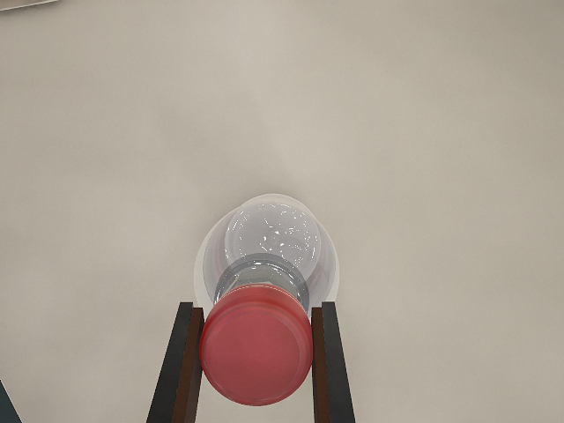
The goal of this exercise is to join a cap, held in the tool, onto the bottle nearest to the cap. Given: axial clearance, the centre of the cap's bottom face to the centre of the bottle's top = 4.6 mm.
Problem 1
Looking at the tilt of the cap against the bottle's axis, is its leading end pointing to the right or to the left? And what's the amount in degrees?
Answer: 1.4° left
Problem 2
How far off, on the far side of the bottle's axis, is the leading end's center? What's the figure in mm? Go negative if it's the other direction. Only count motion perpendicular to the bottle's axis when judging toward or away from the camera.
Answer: +3.2
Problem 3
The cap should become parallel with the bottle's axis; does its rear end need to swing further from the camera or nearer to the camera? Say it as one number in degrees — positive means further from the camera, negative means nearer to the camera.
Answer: -4.0
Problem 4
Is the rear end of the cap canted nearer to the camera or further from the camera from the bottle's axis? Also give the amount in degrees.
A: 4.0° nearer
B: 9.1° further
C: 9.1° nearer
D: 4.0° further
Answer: D
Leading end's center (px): (258, 333)
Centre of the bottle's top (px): (258, 318)
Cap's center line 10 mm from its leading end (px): (256, 345)
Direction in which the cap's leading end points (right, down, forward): [0.00, -0.14, 0.99]
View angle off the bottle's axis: 14.7°
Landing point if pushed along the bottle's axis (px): (259, 329)
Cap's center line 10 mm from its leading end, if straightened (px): (256, 342)
